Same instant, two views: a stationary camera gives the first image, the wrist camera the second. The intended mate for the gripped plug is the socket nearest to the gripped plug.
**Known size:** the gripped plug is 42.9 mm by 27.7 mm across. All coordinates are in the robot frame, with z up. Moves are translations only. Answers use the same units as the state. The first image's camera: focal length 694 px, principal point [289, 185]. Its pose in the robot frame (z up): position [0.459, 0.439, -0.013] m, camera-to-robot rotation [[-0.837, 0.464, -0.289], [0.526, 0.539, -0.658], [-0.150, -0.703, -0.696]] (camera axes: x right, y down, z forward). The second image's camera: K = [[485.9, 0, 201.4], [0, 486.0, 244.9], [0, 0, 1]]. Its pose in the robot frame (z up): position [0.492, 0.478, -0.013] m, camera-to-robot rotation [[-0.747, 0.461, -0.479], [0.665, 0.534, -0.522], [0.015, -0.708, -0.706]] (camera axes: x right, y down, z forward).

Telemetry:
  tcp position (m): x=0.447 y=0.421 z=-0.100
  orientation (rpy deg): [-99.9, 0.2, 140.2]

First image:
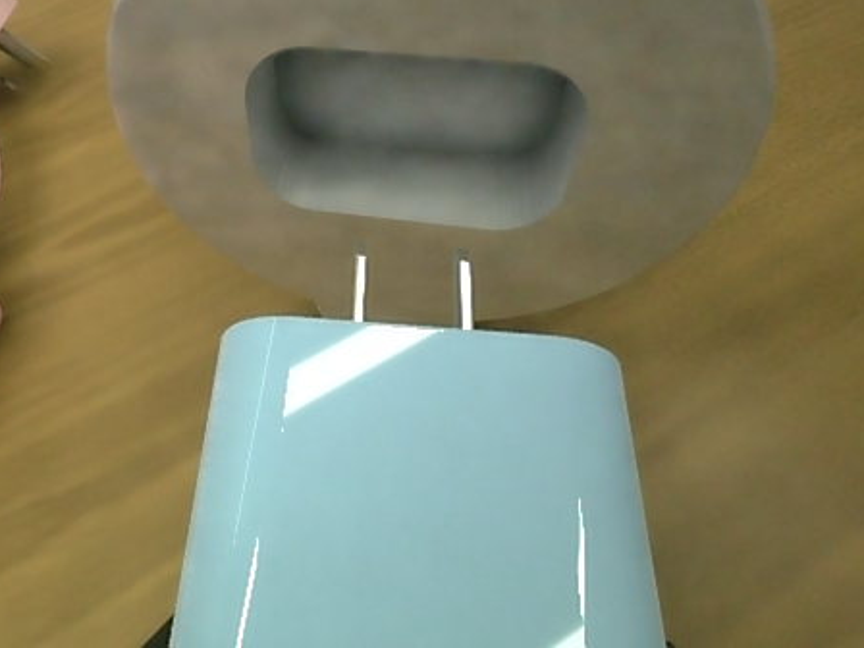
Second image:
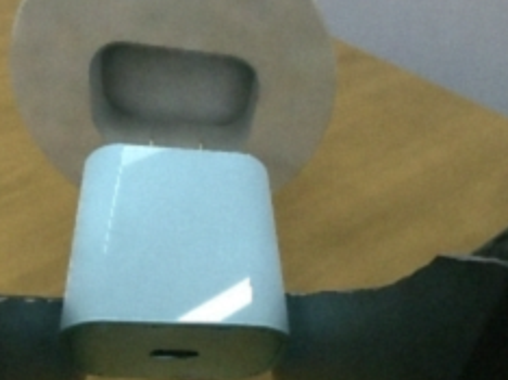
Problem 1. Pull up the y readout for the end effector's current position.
0.421
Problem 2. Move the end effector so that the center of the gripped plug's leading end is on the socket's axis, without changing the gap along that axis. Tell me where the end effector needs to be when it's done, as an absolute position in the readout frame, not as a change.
x=0.449 y=0.419 z=-0.100
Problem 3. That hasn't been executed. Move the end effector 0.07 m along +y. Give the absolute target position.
x=0.447 y=0.491 z=-0.100
